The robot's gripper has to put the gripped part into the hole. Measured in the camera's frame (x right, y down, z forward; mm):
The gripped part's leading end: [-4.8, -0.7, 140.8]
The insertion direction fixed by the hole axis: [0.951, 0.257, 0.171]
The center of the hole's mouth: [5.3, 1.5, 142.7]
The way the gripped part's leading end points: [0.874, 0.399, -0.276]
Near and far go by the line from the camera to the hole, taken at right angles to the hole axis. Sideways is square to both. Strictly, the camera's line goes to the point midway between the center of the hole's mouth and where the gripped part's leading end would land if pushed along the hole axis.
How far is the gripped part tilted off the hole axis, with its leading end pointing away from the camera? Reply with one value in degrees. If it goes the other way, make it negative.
-26
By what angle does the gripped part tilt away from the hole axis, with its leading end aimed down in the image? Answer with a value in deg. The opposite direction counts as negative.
9
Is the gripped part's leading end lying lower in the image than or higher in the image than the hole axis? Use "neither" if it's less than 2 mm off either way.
neither
